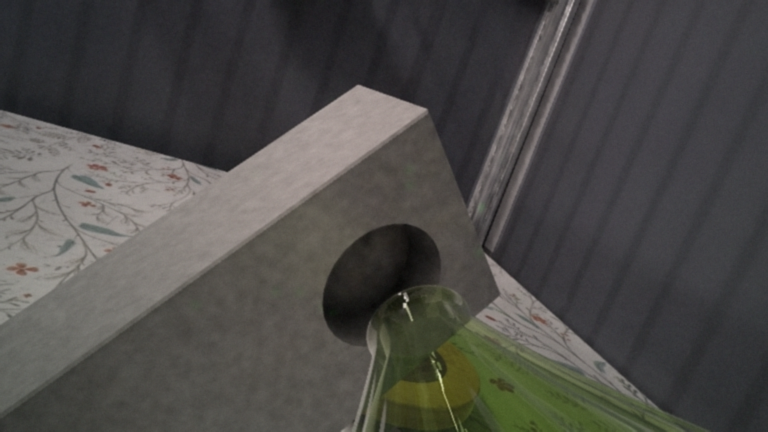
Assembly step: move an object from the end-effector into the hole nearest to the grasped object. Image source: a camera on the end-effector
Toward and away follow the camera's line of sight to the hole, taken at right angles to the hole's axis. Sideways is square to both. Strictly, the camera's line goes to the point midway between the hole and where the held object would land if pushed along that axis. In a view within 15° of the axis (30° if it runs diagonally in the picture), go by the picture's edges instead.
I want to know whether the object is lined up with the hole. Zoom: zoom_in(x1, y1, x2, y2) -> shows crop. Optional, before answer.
zoom_in(180, 102, 510, 432)
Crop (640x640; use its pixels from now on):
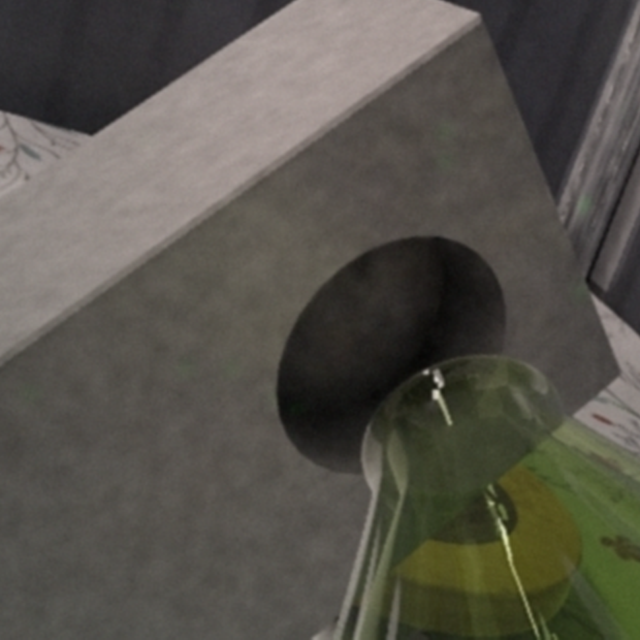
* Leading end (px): (461,432)
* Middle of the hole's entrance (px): (397,359)
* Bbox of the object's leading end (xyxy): [360, 349, 558, 508]
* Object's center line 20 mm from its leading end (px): (503,536)
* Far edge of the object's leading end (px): (513,484)
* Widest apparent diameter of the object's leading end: 207 px
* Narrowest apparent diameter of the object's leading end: 148 px
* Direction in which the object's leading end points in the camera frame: [-0.23, -0.50, 0.83]
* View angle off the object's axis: 46 degrees
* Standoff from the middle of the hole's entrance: 13.5 mm
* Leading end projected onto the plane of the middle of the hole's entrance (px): (413,388)

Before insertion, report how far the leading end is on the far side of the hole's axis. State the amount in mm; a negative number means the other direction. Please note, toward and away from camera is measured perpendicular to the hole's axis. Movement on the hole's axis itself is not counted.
6.7

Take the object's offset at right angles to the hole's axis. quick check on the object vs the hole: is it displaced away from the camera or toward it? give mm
away from the camera, 6.7 mm

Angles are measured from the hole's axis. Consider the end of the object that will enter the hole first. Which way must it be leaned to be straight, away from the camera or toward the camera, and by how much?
Toward the camera, 6°

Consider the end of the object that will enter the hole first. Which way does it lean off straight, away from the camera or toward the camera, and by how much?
Away from the camera, 6°

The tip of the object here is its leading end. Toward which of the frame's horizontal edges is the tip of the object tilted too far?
Toward the top edge

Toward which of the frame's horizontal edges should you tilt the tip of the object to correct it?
Toward the bottom edge
